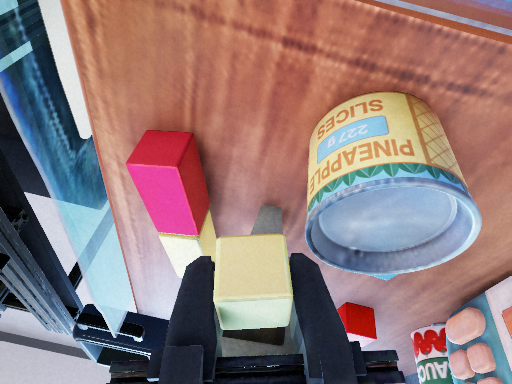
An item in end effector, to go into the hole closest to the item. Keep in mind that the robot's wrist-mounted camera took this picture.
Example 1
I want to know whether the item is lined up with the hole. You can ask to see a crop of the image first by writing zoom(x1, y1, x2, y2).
zoom(200, 210, 360, 370)
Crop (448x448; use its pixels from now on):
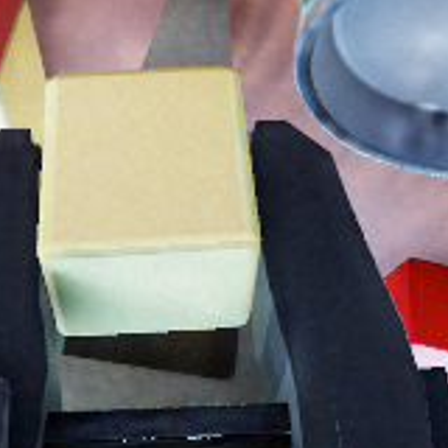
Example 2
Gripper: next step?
Roll the item 12 degrees clockwise, as seen from its rear end. Move the item 5 mm away from the camera. Then slide it straight in.
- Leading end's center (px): (150, 243)
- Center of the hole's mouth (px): (152, 272)
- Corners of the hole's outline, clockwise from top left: (83, 180), (251, 202), (234, 382), (43, 351)
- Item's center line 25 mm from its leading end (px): (145, 165)
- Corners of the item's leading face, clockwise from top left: (64, 169), (229, 160), (249, 329), (58, 340)
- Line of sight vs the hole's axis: 22 degrees
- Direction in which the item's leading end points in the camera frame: [0.02, 0.69, 0.72]
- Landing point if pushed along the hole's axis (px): (155, 297)
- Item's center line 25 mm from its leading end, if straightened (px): (142, 169)
